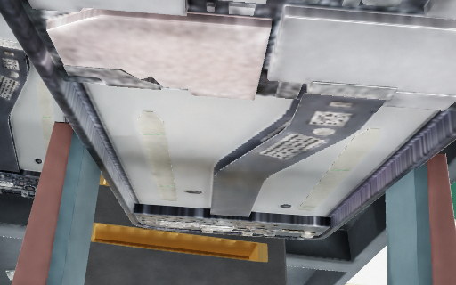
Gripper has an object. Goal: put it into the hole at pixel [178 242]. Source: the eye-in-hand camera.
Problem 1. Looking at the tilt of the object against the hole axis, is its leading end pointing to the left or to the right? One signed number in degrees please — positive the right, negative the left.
3.9

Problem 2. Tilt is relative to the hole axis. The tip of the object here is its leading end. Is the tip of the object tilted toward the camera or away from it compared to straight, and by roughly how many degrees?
Away from the camera, 18.4°

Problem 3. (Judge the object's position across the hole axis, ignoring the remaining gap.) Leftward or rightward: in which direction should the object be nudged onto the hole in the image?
Leftward

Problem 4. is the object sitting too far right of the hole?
yes

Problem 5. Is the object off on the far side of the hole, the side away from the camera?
No

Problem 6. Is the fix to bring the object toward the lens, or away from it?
Away from the lens, 2 mm.
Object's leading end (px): (229, 226)
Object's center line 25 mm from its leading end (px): (233, 212)
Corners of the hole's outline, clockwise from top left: (95, 223), (257, 243), (258, 260), (91, 241)
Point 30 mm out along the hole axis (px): (188, 211)
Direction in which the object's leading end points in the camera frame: [-0.05, 0.35, 0.93]
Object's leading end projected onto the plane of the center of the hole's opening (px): (211, 261)
